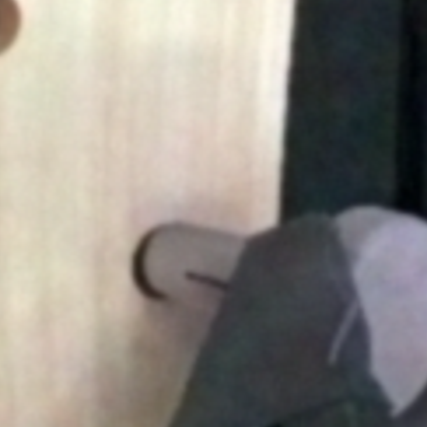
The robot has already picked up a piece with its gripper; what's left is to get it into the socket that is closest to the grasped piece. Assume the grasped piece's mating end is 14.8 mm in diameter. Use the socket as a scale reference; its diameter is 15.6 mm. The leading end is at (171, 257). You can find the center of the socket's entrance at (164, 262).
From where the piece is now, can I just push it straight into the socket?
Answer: No. Tilt the piece's back end 5 degrees toward the bottom of the picture and 5 degrees nearer to the camera, pivoting on its leading end. Move the piece 1 mm toward the bottom of the picture and 2 mm further from the camera. Then push it straight in.

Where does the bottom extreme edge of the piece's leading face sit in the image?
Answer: (159, 292)

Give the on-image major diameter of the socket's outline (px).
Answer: 78 px

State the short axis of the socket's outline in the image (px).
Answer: 61 px

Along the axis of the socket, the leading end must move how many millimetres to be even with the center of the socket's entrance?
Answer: 4 mm

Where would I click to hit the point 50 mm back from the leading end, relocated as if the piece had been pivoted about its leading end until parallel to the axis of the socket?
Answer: (351, 333)

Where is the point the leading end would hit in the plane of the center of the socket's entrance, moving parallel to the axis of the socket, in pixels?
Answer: (160, 252)
